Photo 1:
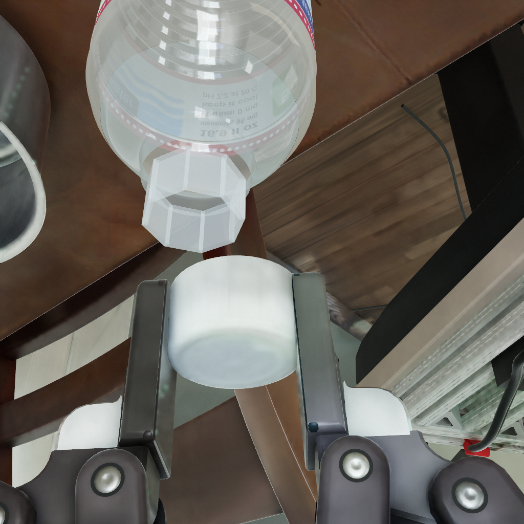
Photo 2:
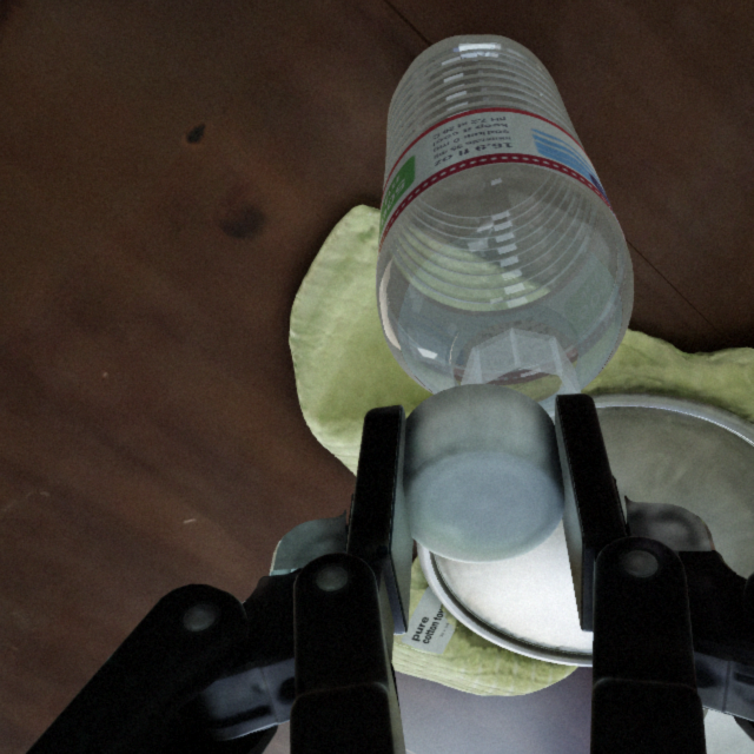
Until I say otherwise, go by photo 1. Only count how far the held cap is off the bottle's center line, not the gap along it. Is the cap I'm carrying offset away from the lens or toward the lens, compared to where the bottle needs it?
It's offset away from the lens.
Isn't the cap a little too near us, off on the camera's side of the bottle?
No
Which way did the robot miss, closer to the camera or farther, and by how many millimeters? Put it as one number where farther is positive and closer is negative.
+4.3 mm
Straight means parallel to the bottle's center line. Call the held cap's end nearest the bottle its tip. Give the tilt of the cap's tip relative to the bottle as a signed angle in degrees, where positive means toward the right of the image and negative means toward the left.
-2°
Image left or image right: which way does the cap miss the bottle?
Image right
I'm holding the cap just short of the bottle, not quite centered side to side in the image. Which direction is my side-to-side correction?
Leftward.
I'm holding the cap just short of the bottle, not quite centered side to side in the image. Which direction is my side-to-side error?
Rightward.
